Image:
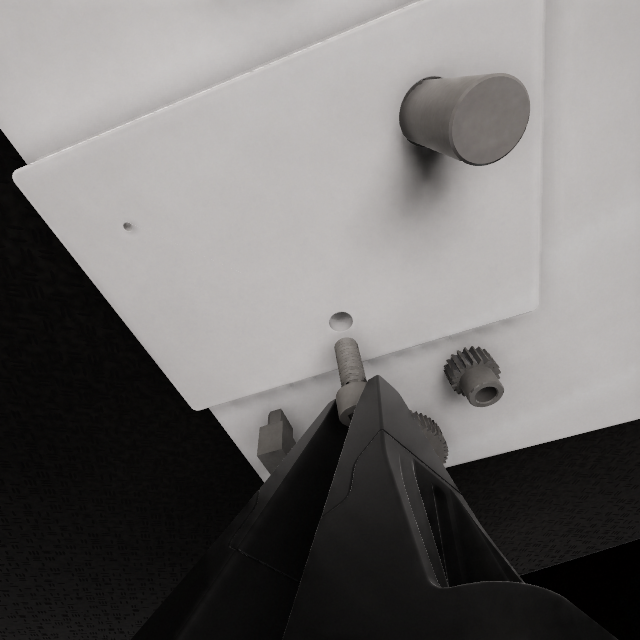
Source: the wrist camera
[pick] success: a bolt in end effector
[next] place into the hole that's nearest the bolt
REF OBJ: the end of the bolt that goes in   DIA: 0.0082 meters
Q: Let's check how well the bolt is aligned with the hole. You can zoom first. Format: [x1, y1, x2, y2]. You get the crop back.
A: [270, 260, 430, 420]
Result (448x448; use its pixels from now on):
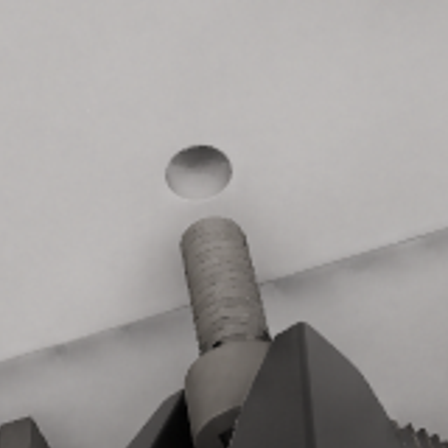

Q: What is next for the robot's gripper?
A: Tilt the bolt's rear end 10° closer to the camera, pivoting on its leading end. Then push it straight in.

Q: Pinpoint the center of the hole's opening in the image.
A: (198,174)

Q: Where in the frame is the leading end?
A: (212,239)

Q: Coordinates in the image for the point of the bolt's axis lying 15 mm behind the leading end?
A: (233,335)

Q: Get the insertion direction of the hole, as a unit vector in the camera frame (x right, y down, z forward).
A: [-0.07, -0.54, 0.84]

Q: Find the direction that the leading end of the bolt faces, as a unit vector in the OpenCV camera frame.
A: [-0.10, -0.67, 0.73]

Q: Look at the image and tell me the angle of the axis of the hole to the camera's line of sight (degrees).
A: 34

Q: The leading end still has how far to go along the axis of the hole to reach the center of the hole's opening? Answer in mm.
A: 14.9 mm

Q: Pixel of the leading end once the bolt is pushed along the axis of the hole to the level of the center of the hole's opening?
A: (198,174)

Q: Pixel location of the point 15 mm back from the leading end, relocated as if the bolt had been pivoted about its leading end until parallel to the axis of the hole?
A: (229,320)
